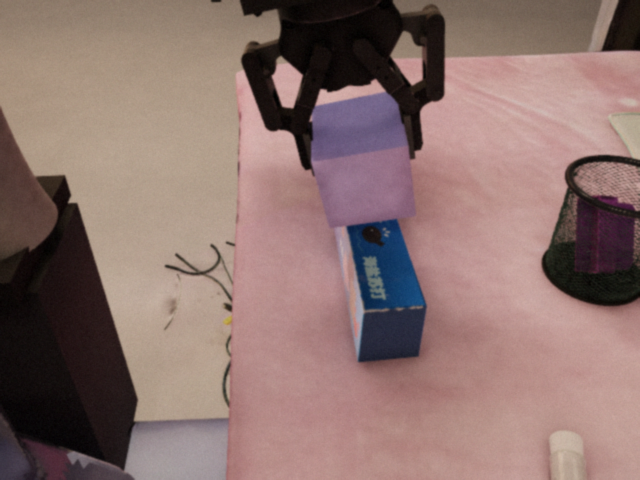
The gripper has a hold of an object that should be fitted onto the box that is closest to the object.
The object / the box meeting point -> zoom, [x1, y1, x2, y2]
[270, 30, 620, 380]
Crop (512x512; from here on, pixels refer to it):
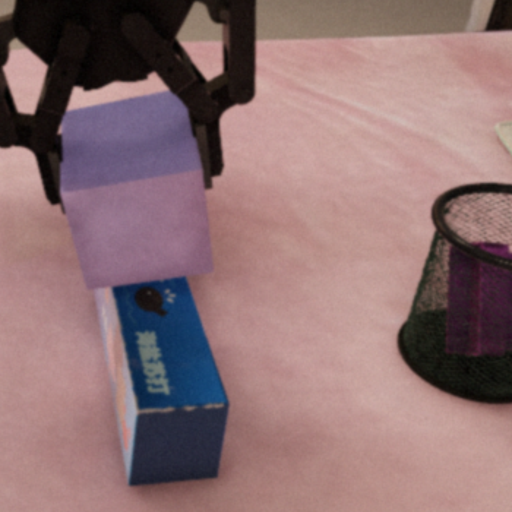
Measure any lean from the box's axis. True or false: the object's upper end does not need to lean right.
false
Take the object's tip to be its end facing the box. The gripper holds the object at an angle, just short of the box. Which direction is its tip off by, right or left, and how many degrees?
Right, 11 degrees
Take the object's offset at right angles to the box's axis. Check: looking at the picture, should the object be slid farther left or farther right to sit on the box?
Farther right
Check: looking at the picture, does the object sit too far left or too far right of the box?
Too far left
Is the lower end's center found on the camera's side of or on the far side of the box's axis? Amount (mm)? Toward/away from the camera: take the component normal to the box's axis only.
12 mm to the far side
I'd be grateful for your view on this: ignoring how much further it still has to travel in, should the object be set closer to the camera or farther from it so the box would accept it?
closer
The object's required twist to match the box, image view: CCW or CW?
CCW
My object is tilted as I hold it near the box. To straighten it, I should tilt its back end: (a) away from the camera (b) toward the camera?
a
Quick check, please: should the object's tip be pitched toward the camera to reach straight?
Yes
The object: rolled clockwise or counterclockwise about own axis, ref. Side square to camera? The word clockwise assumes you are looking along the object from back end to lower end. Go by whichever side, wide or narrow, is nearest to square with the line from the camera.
Clockwise
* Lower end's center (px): (146, 237)
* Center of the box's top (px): (148, 279)
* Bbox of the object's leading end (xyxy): [86, 188, 214, 291]
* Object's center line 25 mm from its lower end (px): (139, 204)
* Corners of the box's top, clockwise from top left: (90, 191), (156, 188), (231, 404), (136, 409)
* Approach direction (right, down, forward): [0.00, 0.80, 0.60]
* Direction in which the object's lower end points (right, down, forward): [0.20, 0.66, 0.72]
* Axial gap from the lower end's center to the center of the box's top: 20 mm
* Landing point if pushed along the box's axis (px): (144, 266)
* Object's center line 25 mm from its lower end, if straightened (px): (148, 199)
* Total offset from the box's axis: 13 mm
